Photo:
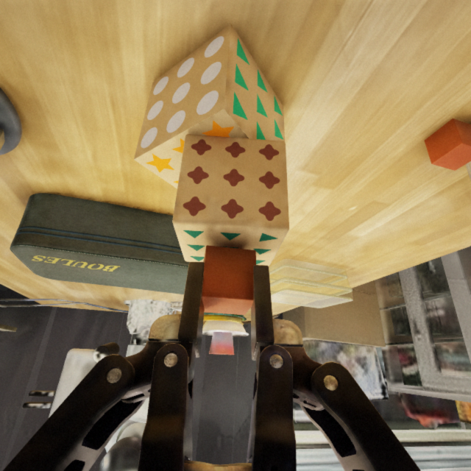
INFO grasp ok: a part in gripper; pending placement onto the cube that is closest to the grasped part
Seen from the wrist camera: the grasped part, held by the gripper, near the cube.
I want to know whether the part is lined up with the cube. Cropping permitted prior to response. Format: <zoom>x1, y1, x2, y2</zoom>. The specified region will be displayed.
<zoom>130, 160, 380, 410</zoom>
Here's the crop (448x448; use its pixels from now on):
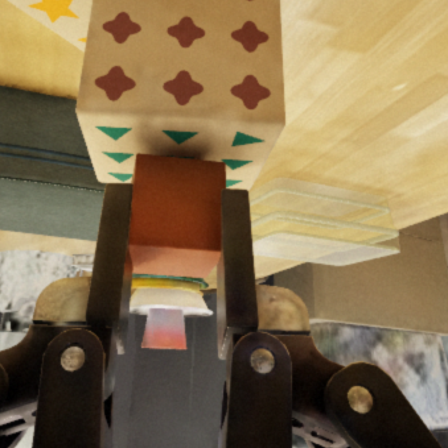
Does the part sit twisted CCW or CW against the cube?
It sits twisted 7° CW.
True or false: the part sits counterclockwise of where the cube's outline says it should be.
False.
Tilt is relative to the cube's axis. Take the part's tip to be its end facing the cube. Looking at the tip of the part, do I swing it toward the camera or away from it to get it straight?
Toward
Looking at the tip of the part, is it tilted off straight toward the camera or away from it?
Away
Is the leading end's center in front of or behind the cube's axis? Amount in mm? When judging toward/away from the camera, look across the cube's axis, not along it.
in front, 1.4 mm
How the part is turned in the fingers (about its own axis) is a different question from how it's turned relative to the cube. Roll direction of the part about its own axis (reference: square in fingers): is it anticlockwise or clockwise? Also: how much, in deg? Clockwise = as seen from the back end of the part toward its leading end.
clockwise, 8°
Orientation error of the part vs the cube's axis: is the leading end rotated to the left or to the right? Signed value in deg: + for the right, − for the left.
-1
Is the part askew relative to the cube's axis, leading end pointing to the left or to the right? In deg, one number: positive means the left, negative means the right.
+1
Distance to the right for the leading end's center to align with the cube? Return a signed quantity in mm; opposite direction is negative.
+0.4
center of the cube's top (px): [177, 160]
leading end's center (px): [174, 177]
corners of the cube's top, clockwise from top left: [74, 113], [286, 127], [250, 192], [97, 183]
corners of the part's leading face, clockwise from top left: [136, 152], [226, 161], [206, 198], [129, 191]
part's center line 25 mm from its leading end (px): [171, 261]
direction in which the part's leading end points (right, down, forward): [0.02, -0.86, 0.51]
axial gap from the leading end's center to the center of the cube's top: 6.0 mm
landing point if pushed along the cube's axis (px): [175, 158]
